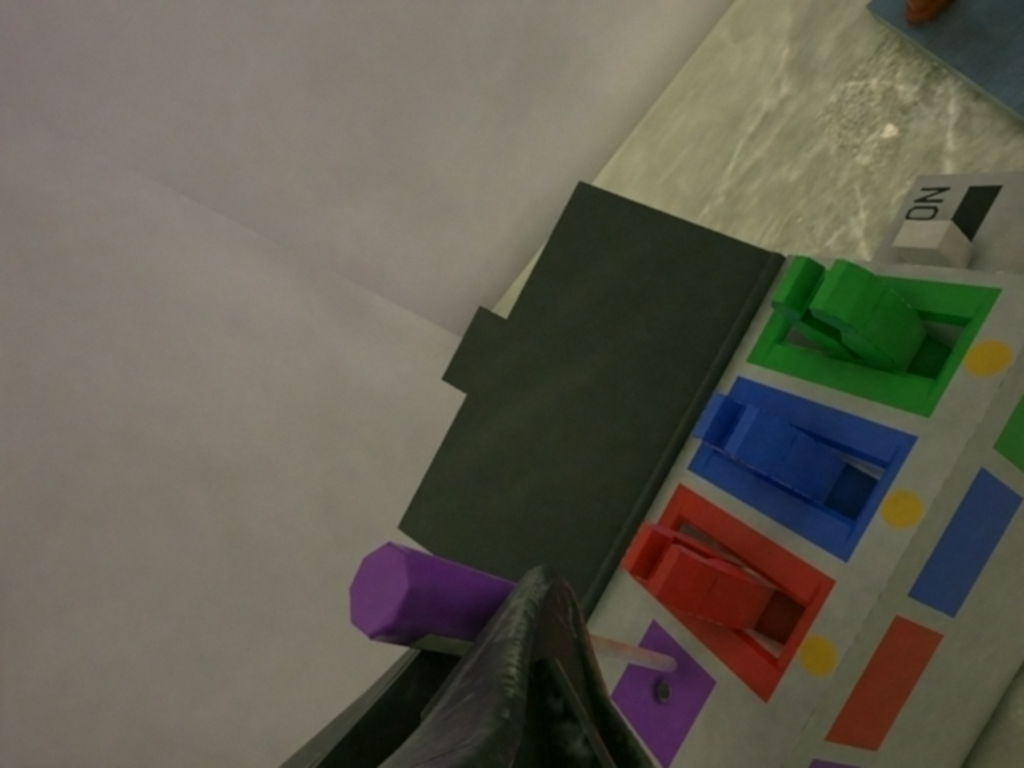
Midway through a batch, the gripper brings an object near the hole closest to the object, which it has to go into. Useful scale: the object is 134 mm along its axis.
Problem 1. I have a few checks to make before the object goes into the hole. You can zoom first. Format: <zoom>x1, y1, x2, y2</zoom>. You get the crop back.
<zoom>580, 570, 750, 740</zoom>
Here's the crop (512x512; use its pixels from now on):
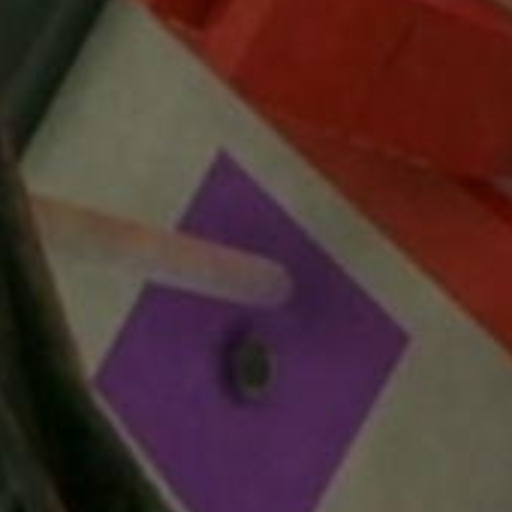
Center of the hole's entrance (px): (238,362)
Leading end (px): (283,288)
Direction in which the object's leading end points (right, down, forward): [0.60, 0.43, 0.68]
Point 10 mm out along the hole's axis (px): (178,348)
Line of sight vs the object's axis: 24°
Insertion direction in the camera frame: [0.79, 0.39, 0.47]
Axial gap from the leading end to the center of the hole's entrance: 3.2 mm
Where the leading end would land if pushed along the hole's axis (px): (302,293)
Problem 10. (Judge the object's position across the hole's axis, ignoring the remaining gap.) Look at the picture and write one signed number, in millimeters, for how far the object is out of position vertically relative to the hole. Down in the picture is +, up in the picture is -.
-8.7 mm
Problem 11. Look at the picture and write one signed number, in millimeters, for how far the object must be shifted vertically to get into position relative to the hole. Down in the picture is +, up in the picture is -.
+8.7 mm
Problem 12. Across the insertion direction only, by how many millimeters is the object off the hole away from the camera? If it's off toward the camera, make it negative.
-8.0 mm
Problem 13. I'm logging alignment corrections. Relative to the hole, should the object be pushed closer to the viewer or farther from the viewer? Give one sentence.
It should be pushed farther from the viewer.
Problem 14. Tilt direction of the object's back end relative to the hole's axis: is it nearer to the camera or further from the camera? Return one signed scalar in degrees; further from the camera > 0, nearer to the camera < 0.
-16
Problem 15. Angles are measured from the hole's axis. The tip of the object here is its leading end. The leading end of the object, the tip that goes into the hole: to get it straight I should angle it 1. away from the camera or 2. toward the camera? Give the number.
2
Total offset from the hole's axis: 11.8 mm
